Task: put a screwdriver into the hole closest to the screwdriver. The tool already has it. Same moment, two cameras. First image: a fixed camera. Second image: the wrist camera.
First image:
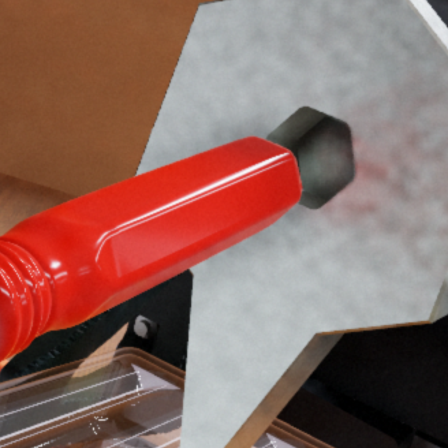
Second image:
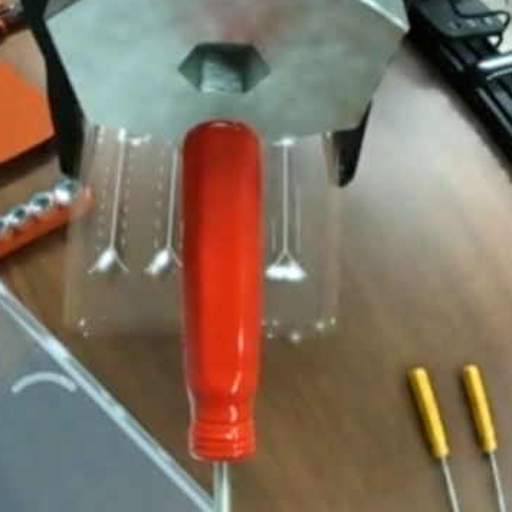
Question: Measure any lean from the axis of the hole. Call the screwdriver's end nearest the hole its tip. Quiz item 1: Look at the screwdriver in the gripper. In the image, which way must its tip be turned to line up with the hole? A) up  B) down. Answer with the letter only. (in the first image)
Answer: B
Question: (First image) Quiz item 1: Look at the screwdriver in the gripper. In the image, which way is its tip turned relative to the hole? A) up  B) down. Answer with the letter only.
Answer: A
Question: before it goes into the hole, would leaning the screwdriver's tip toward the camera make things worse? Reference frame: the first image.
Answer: yes
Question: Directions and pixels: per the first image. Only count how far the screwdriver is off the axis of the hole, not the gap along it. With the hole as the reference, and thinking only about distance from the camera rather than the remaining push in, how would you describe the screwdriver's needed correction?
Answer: Closer to the camera
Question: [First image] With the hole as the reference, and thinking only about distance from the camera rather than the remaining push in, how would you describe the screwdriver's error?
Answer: Further from the camera than the target
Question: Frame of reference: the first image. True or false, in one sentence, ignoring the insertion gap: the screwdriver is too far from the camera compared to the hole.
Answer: True, it is too far from the camera.
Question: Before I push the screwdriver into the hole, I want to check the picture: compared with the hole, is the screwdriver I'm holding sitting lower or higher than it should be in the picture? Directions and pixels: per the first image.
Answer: lower
